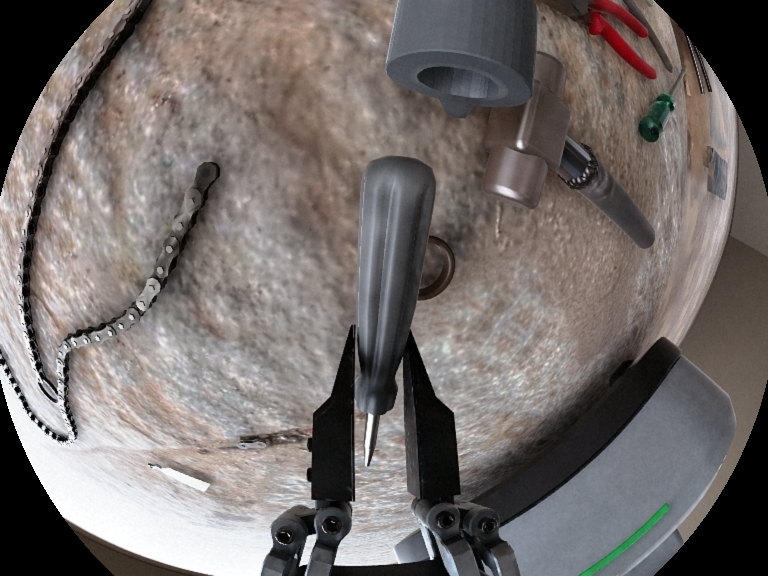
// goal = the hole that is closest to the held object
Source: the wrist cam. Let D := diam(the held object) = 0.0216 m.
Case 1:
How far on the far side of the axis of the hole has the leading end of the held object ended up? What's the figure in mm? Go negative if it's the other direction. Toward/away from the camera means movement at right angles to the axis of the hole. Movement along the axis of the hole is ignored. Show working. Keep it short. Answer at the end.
Leading end at (401, 157), hole at (458, 83)
Gap along the axis ≈ 27.9 mm
Pushed straight in, it lands at (416, 69)
Its miss has a component of 6.4 px to the near side
Scale that way ≈ 1.13 px/mm
Offset = 6.4 / 1.13 = 5.7 mm
Answer: -5.7
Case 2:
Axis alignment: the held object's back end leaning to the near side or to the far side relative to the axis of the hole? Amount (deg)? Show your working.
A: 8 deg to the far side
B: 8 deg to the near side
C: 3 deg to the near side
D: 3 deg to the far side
If it were straight, the held object would be seen about 87° from end-on
It's seen about 84° from end-on
Its back end leans 87 - 84 = 3° to the near side, so its leading end points to the far side
Answer: C
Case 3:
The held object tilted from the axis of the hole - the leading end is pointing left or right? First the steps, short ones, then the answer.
Leading end at (401, 157)
50 mm back along its center line: (384, 316)
If it were straight, that would be at (376, 312)
The difference has a component of 8.3 px right
At about 2.99 px/mm, that's 8.3 / 2.99 = 2.8 mm
Its back end leans asin(2.8 / 50) = 3° that way, so its leading end points left
Answer: Left
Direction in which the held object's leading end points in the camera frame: [0.10, -0.92, -0.37]
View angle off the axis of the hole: 69 deg
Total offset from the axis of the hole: 14.1 mm
